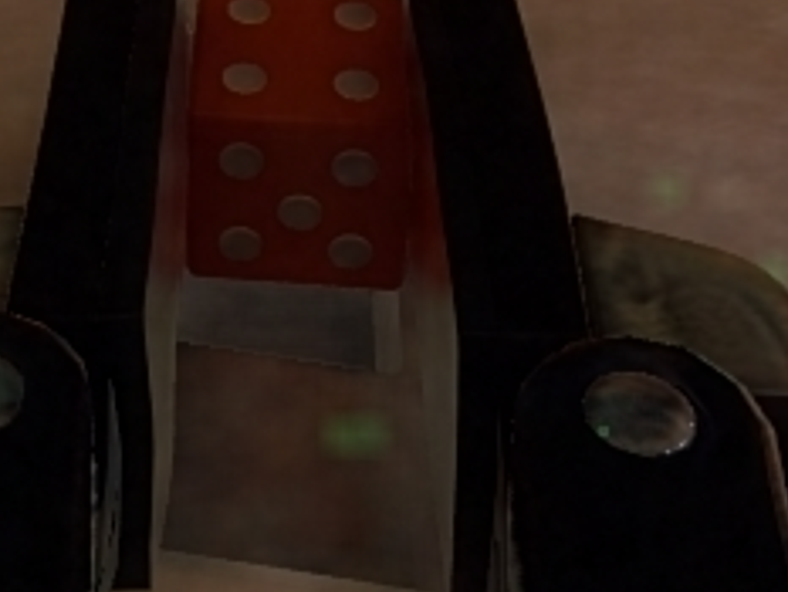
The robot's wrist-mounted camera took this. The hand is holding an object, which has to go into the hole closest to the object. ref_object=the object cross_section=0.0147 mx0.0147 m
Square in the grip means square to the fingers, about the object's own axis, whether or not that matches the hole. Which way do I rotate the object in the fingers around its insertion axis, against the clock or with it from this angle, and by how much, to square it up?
Against the clock, 2.1°
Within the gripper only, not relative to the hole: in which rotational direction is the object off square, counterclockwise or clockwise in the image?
Clockwise
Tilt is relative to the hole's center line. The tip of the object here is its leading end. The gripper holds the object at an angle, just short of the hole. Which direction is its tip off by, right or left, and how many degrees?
Right, 7.2 degrees
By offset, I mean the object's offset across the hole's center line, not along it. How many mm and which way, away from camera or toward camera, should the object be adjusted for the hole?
1.7 mm toward the camera.
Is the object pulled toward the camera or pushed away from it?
pushed
